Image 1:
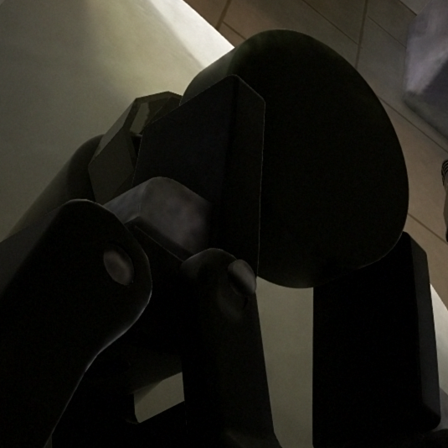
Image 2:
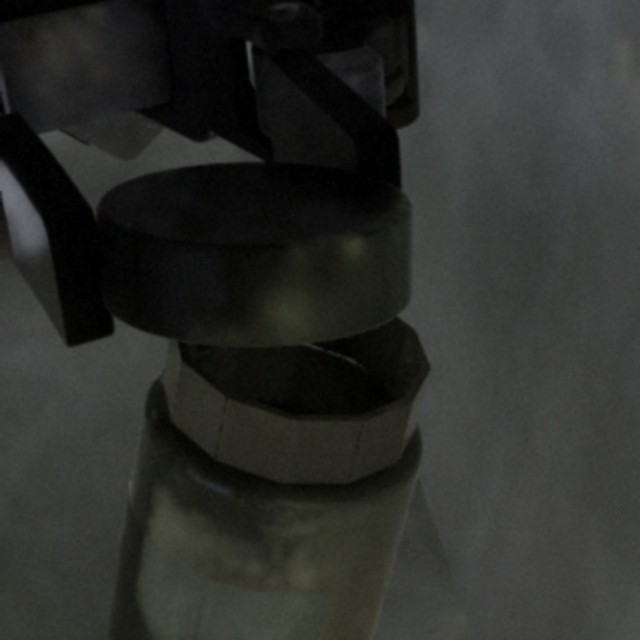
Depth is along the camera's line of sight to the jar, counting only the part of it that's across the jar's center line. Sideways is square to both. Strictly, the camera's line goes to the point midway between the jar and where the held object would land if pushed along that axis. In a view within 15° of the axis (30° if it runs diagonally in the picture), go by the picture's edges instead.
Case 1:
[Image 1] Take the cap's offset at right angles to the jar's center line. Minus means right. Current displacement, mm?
-7.7 mm

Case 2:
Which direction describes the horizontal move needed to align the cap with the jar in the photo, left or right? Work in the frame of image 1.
Left

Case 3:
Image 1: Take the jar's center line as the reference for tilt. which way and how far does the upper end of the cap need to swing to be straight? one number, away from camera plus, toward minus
+12°

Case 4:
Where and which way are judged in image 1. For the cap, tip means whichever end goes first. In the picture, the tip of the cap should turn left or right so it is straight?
right

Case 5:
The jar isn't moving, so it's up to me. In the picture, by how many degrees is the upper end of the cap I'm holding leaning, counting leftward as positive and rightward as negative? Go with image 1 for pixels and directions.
-11°
